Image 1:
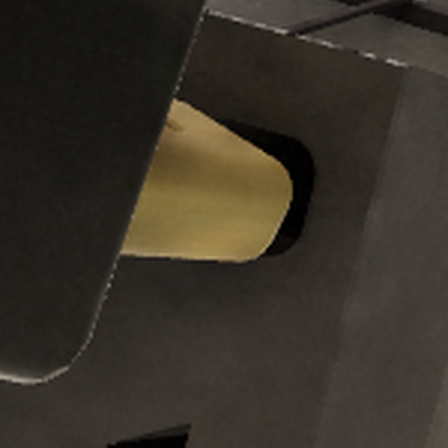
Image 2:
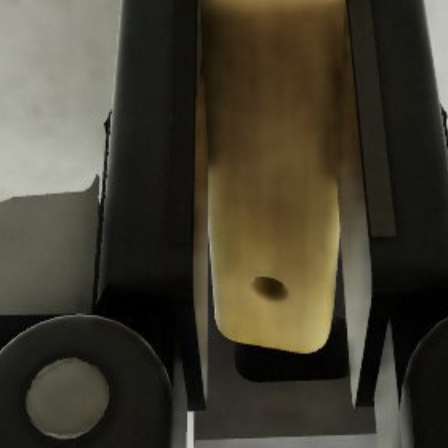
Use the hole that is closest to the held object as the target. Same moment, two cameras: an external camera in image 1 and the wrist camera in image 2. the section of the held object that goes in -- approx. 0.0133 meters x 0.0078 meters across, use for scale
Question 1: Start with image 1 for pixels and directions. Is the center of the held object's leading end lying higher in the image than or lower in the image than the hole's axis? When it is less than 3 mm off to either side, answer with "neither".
neither
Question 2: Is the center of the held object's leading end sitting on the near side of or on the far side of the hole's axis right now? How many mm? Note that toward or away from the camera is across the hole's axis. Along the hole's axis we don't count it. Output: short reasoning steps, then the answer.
Image 1: leading end at [222, 182], hole at [223, 180]
Image 2: leading end at [274, 327], hole at [294, 347]
Let g be the gap along the axis, d the offset away from image 1's camera, and s the offset downward in image 1
s ≈ 0.2 mm
In image 1 it looks 0.1 mm out along the axis: 0.48 g + 0.88 d = 0.1
In image 2 it looks -2.4 mm across the axis (right is positive): 0.97 d - 0.24 s = -2.4
Solving: g = 4.7 mm, d = -2.4 mm
=> 2.4 mm to the near side
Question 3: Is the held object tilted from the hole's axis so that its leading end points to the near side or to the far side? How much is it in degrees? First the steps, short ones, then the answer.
Leading end at [222, 182]
10 mm back along its center line: [150, 171]
If it were straight, that would be at [150, 172]
The difference has a component of 0.3 px to the near side
At about 13.23 px/mm, that's 0.3 / 13.23 = 0.0 mm
Its tail end leans asin(0.0 / 10) = 0° that way
=> 0°
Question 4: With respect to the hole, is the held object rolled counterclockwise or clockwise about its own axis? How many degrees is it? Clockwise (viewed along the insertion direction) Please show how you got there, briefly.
Across its leading end, its midline runs from [199, 227] to [245, 137]
Matched to the hole, that would run from [210, 232] to [234, 132]
So it's rolled about 14° clockwise
=> 14° clockwise
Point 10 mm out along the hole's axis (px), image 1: [154, 170]
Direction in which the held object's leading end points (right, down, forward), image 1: [0.32, -0.07, 0.94]
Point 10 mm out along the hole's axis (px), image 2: [296, 298]
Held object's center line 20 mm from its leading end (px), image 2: [274, 217]
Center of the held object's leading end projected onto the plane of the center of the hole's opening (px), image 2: [274, 349]
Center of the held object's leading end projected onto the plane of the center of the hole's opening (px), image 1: [252, 186]
